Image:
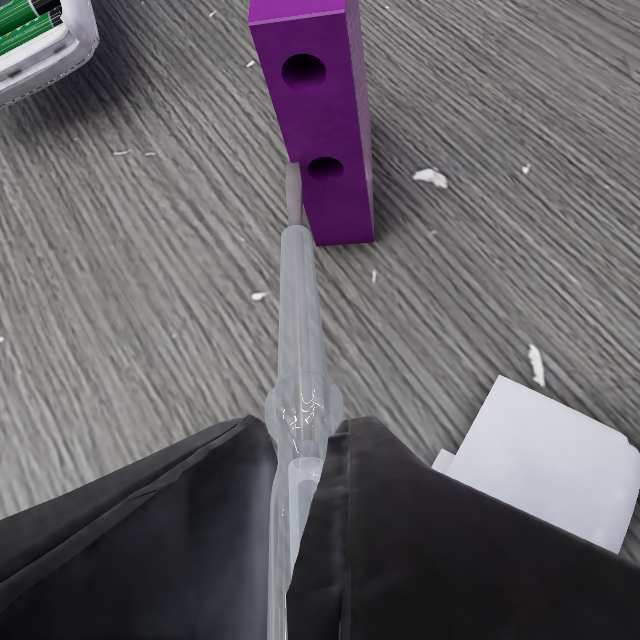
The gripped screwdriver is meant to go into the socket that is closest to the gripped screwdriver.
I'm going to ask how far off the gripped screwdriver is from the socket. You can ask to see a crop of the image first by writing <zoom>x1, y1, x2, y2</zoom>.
<zoom>180, 120, 380, 320</zoom>
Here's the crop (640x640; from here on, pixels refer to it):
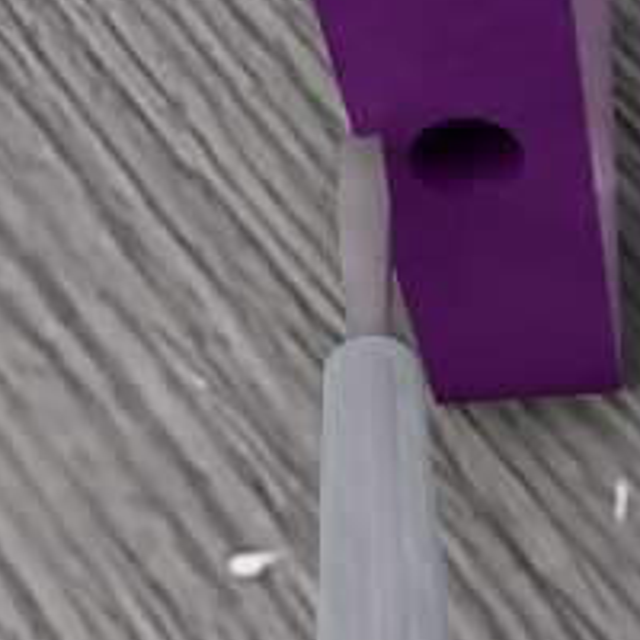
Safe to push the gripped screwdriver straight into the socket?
No. Swing the gripped screwdriver's back end 4° left and 12° away from the camera, pivoting on its leading end. Shift the gripped screwdriver 8 mm right and 2 mm away from the camera. Then push it straight in.
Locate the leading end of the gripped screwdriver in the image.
[361, 140]
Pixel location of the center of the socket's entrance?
[465, 158]
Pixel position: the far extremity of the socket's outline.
[462, 196]
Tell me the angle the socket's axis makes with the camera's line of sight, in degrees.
50
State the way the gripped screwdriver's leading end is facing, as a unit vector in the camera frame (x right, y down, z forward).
[-0.06, -0.80, 0.60]
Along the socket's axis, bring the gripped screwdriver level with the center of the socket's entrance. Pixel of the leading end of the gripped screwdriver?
[362, 131]
